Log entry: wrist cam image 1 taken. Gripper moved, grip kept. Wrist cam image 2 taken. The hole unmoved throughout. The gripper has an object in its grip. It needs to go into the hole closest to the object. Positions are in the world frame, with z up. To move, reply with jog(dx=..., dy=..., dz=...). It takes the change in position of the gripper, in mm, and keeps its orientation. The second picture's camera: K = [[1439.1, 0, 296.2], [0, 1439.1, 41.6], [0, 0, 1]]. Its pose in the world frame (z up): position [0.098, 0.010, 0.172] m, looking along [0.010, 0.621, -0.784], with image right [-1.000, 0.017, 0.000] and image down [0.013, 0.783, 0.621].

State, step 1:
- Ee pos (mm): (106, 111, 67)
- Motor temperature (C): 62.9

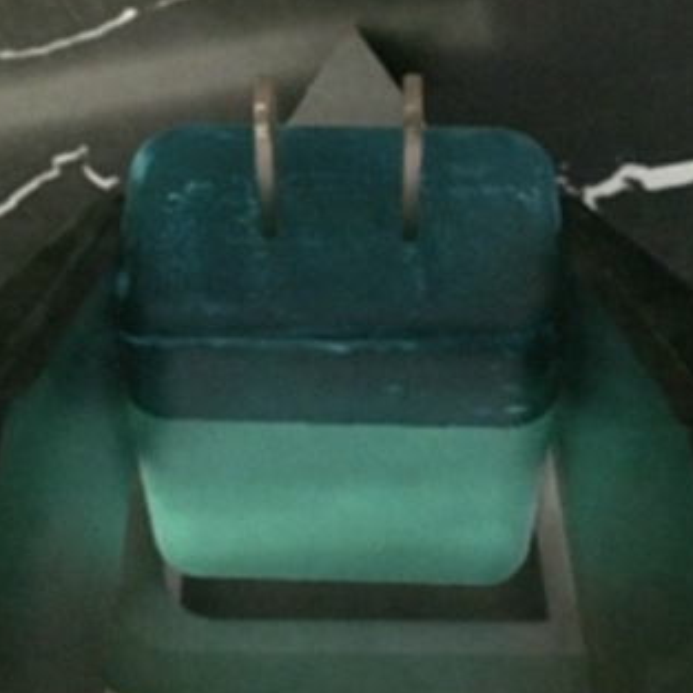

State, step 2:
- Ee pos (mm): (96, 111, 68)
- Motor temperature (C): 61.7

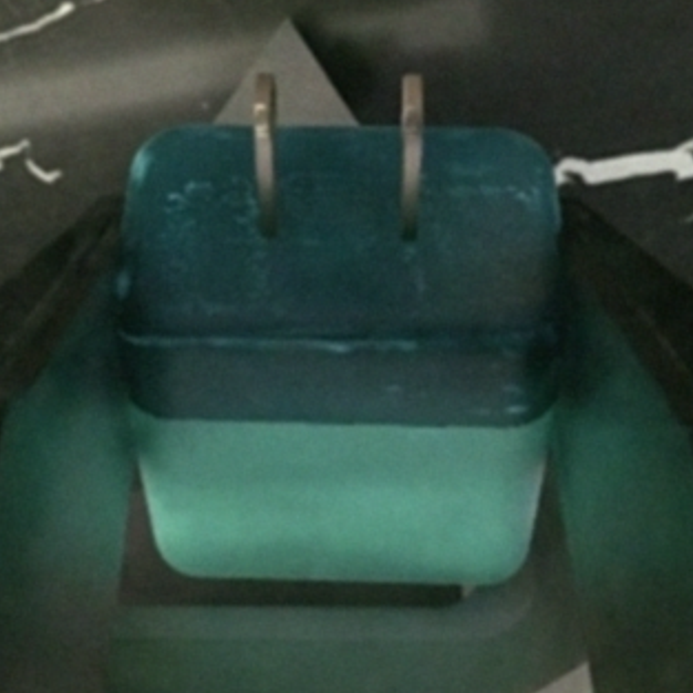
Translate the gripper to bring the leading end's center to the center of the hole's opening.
jog(dx=7, dy=1, dz=-2)
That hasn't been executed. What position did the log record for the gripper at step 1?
(106, 111, 67)
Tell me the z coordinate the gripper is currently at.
68
